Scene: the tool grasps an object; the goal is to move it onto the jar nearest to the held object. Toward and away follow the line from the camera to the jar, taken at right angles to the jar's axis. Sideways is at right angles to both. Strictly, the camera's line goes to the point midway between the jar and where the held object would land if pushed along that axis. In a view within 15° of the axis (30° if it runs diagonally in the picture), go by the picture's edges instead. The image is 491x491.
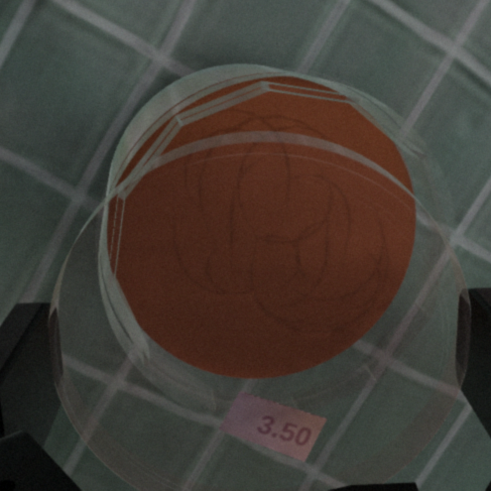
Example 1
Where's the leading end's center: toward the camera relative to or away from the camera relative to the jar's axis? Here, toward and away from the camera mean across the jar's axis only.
away

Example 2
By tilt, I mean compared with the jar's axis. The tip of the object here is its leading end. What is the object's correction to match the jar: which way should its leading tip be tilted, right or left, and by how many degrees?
Left, 8.9 degrees

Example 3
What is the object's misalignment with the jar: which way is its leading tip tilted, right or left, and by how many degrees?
Right, 8.9 degrees
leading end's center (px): (259, 326)
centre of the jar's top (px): (284, 261)
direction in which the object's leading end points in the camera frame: [-0.04, -0.31, 0.95]
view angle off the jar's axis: 22.4°
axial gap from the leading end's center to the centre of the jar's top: 7 mm
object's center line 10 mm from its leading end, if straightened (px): (269, 347)
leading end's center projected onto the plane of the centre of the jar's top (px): (253, 313)
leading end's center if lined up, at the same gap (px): (292, 272)
